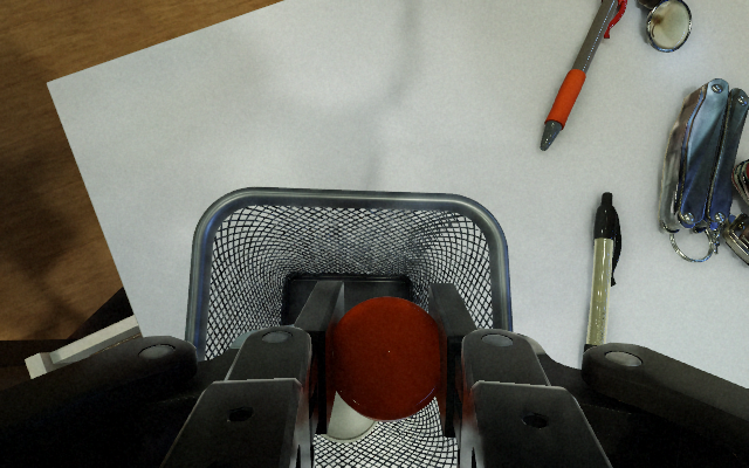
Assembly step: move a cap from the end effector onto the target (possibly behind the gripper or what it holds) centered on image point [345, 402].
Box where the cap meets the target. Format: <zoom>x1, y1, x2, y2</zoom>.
<zoom>220, 178, 510, 468</zoom>
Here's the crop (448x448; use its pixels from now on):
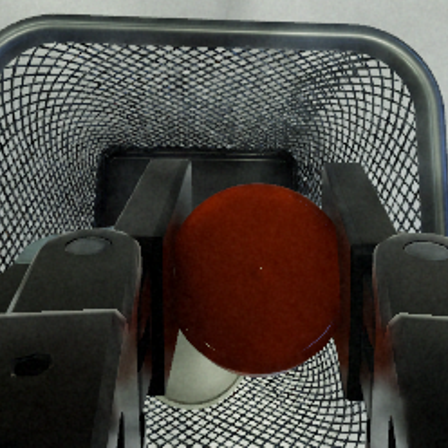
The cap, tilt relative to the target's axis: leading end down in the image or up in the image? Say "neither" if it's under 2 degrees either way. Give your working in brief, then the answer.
Leading end at x=257, y=293
20 mm back along its center line: x=258, y=276
If it were straight, that would be at x=271, y=305
The difference has a component of 28.4 px up in the image
At about 7.1 px/mm, that's 28.4 / 7.1 = 4.0 mm
Its tail end leans asin(4.0 / 20) = 12° that way, so its leading end points down in the image
Answer: Down
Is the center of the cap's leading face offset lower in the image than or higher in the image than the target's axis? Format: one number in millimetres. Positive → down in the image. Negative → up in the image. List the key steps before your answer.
Leading end at x=257, y=293, target at x=193, y=346
Gap along the axis ≈ 20.9 mm
Pushed straight on, it lands at x=246, y=283
Its miss has a component of 62.1 px up in the image
Scale that way ≈ 5.21 px/mm
Offset = 62.1 / 5.21 = 11.9 mm
Answer: -11.9
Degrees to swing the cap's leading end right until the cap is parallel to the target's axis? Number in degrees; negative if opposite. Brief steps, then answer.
Leading end at x=257, y=293
20 mm back along its center line: x=258, y=276
If it were straight, that would be at x=271, y=305
The difference has a component of 12.9 px left
At about 6.8 px/mm, that's 12.9 / 6.8 = 1.9 mm
Its tail end leans asin(1.9 / 20) = 5° that way, so its leading end points right
Answer: -5
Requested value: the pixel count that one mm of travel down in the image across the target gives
5.3
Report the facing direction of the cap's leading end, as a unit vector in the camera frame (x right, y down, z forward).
[0.02, 0.39, 0.92]
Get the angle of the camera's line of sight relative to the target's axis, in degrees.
9 degrees
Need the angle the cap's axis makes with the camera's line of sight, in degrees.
7 degrees
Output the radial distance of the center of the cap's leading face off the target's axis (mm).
15.9 mm
